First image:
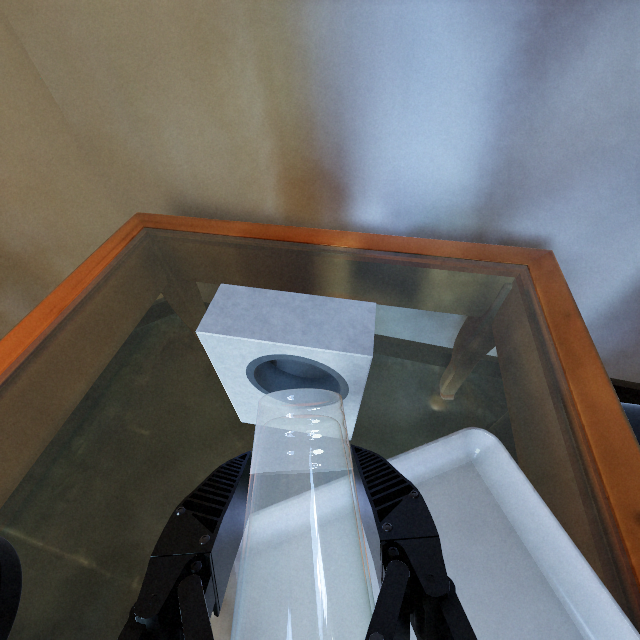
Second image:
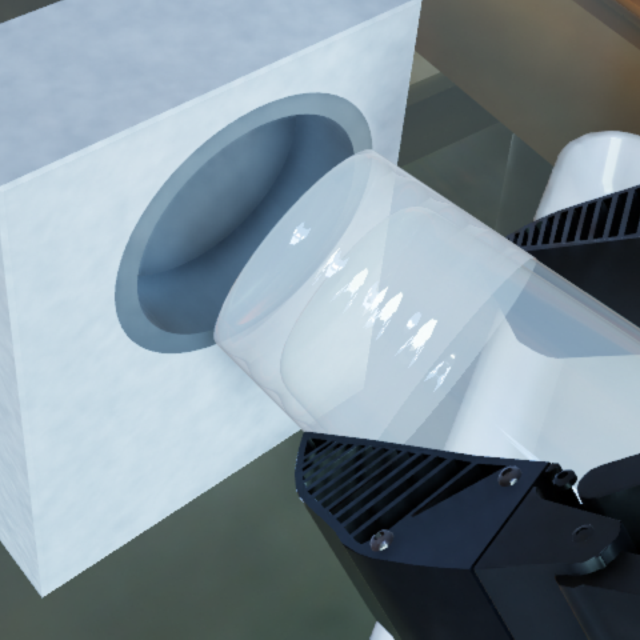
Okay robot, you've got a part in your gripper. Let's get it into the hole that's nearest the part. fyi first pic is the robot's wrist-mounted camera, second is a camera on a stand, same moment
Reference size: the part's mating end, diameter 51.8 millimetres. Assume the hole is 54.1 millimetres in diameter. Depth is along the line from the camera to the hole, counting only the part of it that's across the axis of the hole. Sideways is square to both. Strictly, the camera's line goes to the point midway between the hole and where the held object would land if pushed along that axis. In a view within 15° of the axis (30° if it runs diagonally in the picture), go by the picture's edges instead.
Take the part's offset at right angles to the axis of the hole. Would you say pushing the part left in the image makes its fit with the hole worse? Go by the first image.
No
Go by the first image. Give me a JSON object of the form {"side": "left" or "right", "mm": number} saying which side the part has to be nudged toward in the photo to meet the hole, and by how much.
{"side": "left", "mm": 4.2}
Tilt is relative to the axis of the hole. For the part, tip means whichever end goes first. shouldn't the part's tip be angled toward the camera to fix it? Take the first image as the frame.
no
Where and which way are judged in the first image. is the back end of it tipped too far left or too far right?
right
